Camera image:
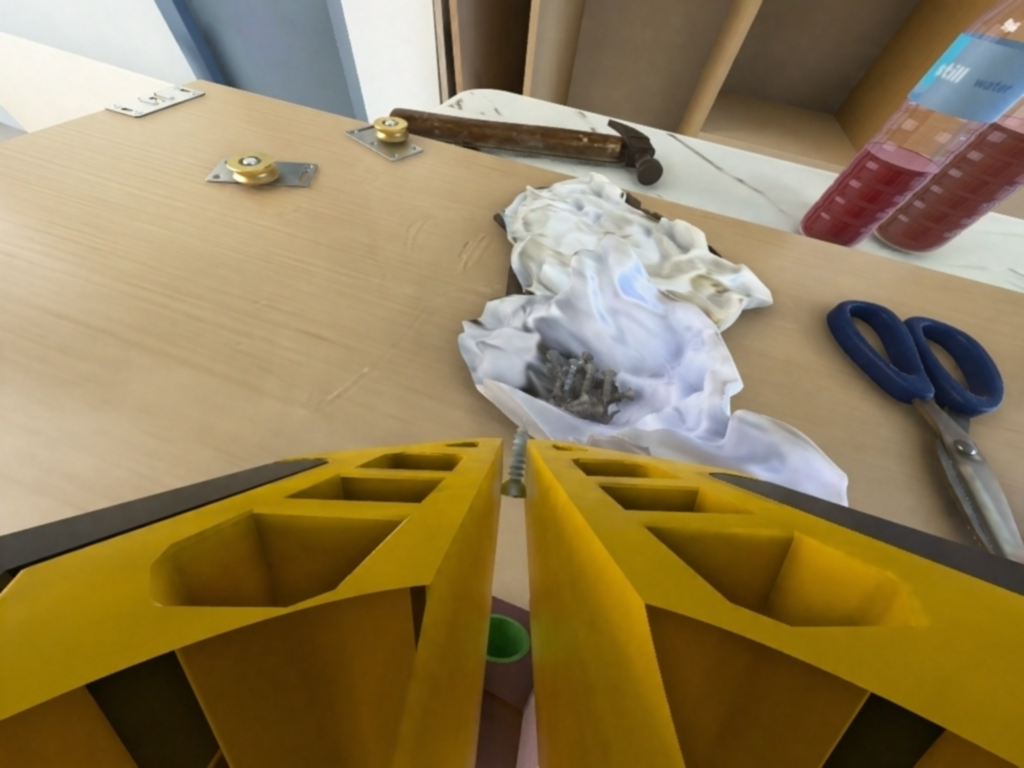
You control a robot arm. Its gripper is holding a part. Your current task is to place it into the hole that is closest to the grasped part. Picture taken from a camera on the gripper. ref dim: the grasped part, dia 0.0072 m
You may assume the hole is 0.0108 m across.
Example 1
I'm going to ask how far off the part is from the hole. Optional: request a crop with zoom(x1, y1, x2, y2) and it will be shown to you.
zoom(280, 350, 680, 750)
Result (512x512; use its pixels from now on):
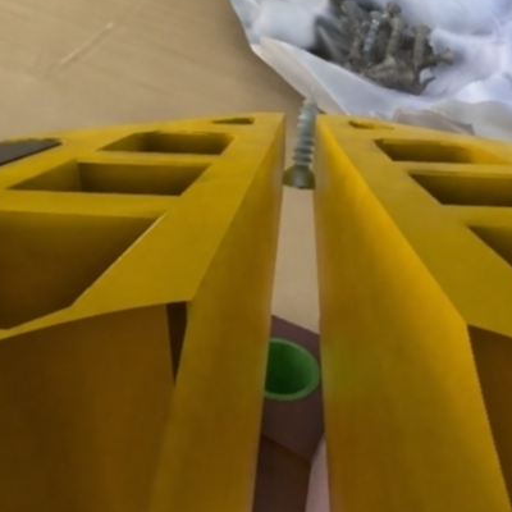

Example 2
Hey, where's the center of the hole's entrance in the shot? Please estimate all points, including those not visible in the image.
(277, 365)

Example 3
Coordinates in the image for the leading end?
(298, 186)

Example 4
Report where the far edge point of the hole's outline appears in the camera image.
(280, 342)

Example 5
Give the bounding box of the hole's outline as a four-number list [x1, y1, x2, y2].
[241, 341, 313, 394]

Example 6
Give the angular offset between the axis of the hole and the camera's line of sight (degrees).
57°

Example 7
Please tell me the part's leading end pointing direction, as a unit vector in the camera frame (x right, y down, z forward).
[-0.15, 0.99, -0.08]

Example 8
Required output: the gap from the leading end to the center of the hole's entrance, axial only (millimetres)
25 mm

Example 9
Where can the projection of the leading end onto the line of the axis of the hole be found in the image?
(301, 195)

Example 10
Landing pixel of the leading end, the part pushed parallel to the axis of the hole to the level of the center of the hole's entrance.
(275, 343)

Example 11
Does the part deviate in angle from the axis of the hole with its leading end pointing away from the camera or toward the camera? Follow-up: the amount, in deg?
0°

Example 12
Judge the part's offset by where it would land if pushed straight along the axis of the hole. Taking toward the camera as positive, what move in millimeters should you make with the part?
5 mm

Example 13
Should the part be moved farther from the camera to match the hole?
No
